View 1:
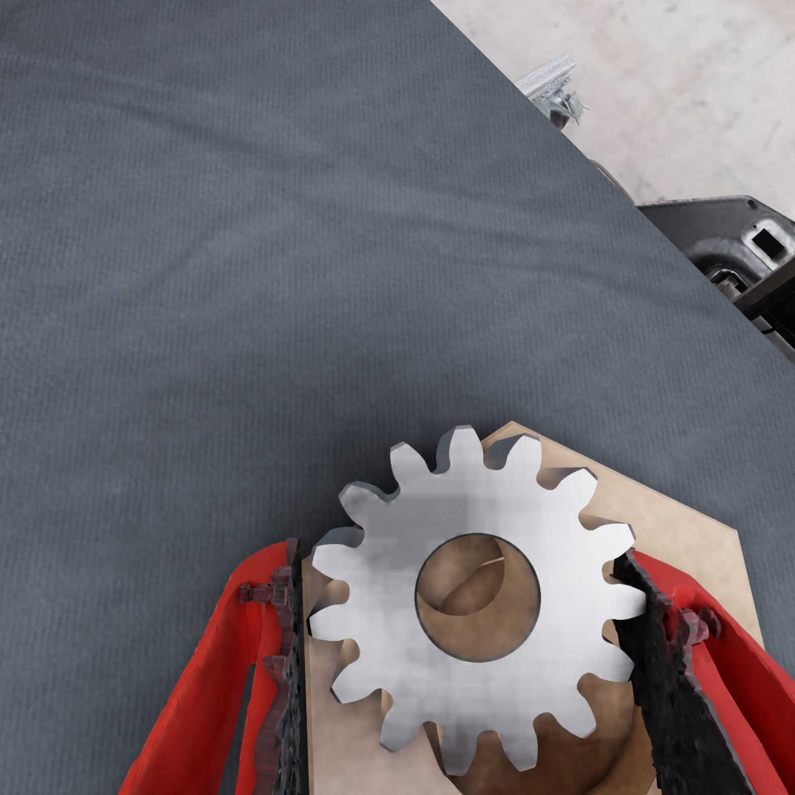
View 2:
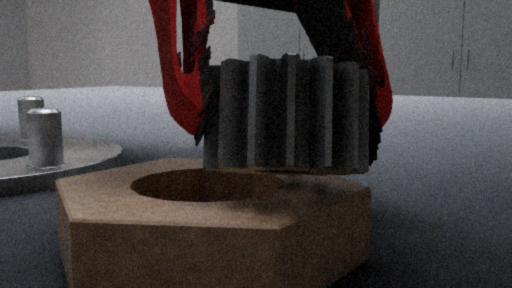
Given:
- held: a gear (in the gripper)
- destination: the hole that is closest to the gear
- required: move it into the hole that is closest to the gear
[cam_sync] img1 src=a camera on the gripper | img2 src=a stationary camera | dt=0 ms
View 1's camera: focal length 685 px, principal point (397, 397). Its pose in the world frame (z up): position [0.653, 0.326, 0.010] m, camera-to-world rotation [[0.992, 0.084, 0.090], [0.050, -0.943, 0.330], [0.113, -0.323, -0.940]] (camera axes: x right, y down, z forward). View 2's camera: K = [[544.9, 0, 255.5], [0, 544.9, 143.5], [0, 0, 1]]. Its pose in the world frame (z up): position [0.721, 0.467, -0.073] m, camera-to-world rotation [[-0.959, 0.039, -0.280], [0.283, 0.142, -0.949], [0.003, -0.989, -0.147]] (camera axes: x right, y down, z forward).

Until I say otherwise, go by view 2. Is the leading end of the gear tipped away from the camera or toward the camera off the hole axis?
toward

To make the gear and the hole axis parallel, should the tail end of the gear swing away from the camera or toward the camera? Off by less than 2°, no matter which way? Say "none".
toward

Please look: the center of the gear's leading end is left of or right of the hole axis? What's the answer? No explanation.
right

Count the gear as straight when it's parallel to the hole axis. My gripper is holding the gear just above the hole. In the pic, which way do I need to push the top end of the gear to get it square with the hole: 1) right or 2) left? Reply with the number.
2

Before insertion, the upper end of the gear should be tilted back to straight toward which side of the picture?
Left

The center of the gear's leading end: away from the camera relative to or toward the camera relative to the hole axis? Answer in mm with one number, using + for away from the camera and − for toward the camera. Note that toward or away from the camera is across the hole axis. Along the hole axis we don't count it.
-12

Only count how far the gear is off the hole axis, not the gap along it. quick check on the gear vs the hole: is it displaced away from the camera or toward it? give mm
toward the camera, 12 mm
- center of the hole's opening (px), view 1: (549, 685)
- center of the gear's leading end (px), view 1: (457, 567)
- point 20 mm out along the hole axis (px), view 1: (596, 695)
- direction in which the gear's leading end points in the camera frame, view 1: [-0.01, 0.11, 0.99]
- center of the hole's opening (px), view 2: (208, 182)
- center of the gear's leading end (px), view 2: (284, 171)
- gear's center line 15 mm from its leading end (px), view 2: (285, 114)
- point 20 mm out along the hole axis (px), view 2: (207, 111)
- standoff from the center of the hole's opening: 6 mm
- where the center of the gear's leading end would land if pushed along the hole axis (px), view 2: (284, 192)
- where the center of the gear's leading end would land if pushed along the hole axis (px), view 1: (451, 570)

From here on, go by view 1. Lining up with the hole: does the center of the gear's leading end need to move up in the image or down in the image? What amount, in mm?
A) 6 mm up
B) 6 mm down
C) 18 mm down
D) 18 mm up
C

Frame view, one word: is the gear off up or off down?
up

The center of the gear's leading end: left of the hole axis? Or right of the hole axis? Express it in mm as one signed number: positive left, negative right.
16

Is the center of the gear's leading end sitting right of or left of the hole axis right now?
left
